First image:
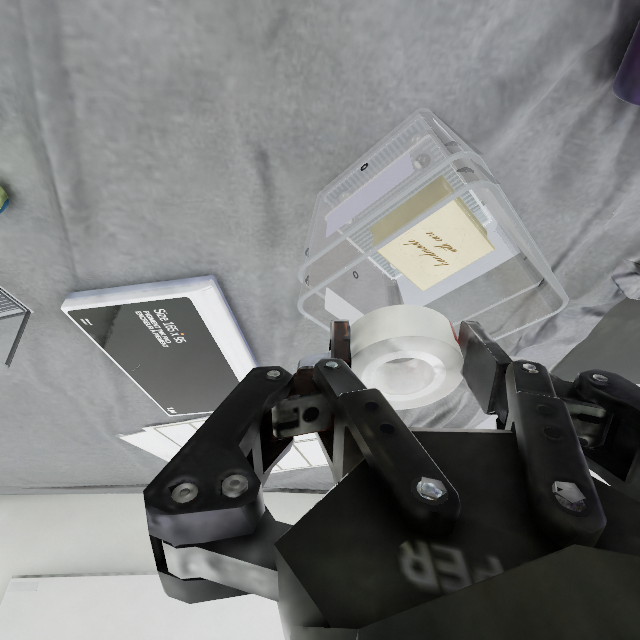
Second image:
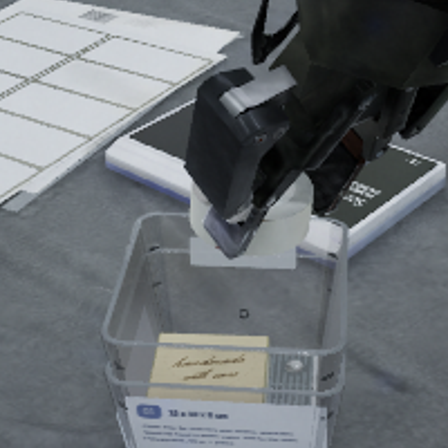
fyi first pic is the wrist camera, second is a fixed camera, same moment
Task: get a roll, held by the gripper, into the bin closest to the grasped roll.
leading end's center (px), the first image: [397, 344]
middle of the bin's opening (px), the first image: [433, 306]
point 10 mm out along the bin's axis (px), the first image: [438, 322]
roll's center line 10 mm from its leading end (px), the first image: [400, 361]
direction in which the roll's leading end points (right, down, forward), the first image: [0.01, -0.71, 0.71]
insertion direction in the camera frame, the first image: [-0.03, -0.77, 0.64]
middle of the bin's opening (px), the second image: [232, 276]
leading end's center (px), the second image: [249, 220]
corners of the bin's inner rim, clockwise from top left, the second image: [143, 214], [343, 221], [339, 350], [103, 339]
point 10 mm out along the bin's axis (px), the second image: [231, 257]
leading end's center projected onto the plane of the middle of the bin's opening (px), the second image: [250, 250]
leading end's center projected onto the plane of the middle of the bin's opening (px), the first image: [392, 318]

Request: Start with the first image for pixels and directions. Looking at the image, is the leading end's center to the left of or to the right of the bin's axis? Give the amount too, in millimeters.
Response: 20.7 mm left

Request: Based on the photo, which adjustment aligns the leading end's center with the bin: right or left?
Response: right

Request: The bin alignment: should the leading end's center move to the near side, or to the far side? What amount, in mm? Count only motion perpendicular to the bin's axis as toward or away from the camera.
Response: 2.7 mm to the near side

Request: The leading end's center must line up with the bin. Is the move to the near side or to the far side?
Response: near side

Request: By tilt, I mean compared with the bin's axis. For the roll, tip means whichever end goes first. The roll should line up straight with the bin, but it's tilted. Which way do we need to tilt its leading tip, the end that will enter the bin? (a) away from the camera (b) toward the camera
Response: b
